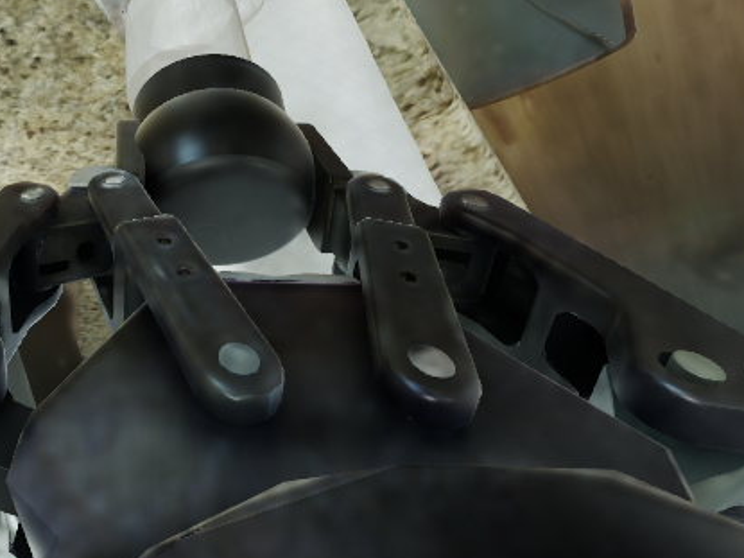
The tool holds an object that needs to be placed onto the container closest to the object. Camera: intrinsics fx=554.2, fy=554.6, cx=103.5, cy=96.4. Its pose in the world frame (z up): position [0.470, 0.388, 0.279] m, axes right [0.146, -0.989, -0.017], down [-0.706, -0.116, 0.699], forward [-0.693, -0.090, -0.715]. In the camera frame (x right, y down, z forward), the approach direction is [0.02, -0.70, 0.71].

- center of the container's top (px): (191, 94)
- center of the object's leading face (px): (206, 112)
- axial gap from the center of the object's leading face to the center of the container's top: 4.9 mm
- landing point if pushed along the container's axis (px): (204, 101)

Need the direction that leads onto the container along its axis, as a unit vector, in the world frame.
[0.00, 0.00, -1.00]

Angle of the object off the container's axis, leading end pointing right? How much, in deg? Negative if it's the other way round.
0

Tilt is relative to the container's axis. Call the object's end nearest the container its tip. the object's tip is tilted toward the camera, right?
no

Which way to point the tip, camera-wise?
Toward the camera.

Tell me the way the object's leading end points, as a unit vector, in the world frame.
[-0.06, -0.02, -1.00]

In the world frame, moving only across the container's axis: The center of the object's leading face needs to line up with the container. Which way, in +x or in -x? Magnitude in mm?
2.7 mm +x

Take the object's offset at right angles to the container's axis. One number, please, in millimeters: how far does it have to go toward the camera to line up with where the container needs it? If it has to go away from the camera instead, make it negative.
+4.5 mm

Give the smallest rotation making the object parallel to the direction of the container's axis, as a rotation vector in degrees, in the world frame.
[1, -3, 0]

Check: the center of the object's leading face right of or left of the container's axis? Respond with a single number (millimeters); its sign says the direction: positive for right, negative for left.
4.0

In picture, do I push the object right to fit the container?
No
